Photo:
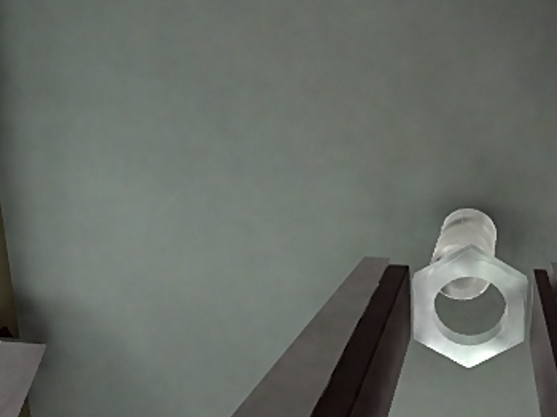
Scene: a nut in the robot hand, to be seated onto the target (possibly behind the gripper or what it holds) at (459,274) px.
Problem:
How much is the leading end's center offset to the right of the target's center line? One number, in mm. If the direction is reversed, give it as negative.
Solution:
+2.6

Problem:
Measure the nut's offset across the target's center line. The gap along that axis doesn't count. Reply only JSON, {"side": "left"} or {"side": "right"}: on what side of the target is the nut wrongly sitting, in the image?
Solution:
{"side": "right"}

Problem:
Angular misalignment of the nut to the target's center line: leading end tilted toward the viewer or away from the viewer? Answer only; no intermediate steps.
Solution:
Away

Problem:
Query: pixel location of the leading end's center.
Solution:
(470, 303)

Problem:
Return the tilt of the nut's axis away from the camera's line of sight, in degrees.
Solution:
22

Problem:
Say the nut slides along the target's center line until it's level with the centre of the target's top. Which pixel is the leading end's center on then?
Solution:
(474, 276)
